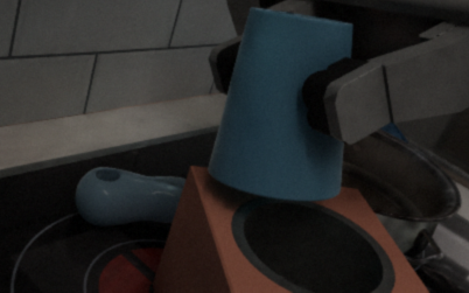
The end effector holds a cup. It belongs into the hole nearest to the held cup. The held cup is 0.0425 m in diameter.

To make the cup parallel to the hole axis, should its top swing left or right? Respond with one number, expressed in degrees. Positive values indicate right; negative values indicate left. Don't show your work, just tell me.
11.3
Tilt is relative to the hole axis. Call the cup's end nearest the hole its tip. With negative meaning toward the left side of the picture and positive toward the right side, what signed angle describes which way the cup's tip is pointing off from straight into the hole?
+11.3°
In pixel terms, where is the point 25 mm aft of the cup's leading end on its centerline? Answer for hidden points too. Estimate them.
(287, 102)
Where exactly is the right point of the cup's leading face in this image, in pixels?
(340, 192)
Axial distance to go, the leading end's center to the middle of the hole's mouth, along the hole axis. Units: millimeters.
7.7 mm
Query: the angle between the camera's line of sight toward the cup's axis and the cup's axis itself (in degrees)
74.3°
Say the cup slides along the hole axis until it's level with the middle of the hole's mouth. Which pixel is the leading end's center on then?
(266, 198)
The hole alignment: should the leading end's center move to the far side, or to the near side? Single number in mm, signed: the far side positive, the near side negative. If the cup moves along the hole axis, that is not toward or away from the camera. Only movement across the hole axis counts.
-15.5
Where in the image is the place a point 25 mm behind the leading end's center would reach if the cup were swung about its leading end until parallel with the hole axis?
(300, 110)
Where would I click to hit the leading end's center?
(274, 178)
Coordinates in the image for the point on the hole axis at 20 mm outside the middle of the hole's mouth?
(337, 190)
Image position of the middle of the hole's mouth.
(313, 245)
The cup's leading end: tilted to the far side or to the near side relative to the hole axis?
Near side
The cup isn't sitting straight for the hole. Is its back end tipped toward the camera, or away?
Away
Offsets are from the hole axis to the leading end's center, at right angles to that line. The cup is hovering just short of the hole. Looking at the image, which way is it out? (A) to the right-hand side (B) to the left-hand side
B
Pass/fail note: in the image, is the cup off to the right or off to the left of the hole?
Off to the left
